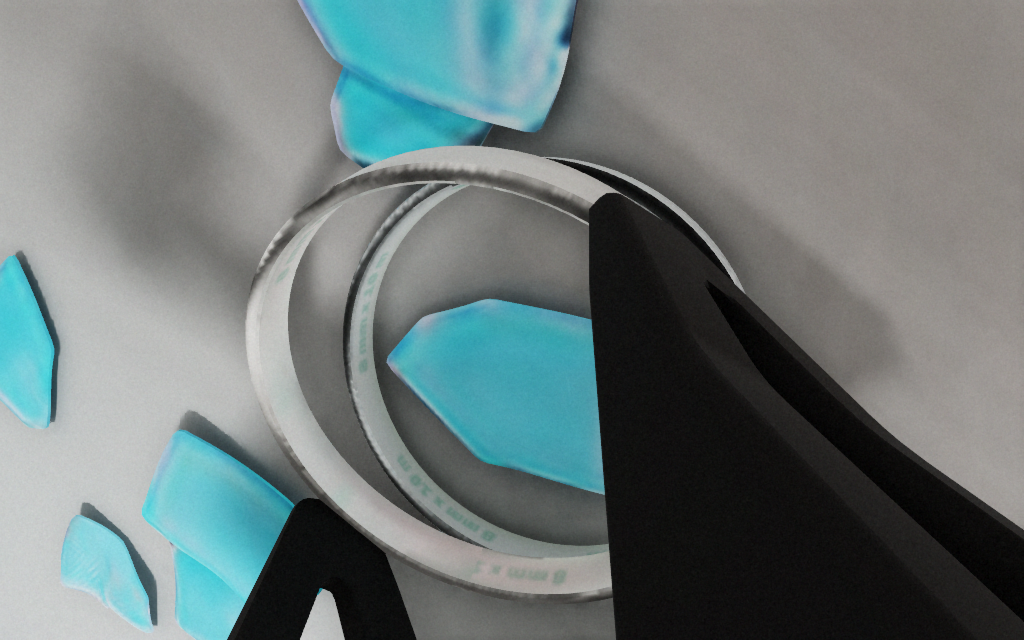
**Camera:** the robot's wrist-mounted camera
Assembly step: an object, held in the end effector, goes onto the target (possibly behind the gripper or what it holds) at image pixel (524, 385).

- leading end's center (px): (488, 393)
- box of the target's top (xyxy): [340, 157, 765, 578]
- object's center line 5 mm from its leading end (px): (478, 411)
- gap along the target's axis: 11 mm
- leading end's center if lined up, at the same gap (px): (503, 407)

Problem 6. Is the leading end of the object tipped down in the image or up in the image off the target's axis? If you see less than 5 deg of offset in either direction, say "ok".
up

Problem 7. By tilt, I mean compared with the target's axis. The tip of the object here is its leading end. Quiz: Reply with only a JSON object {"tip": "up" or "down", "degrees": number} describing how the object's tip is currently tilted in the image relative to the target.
{"tip": "up", "degrees": 14}

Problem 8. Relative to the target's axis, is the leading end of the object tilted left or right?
left

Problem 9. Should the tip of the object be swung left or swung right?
It should be swung right.

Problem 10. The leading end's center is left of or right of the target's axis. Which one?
left
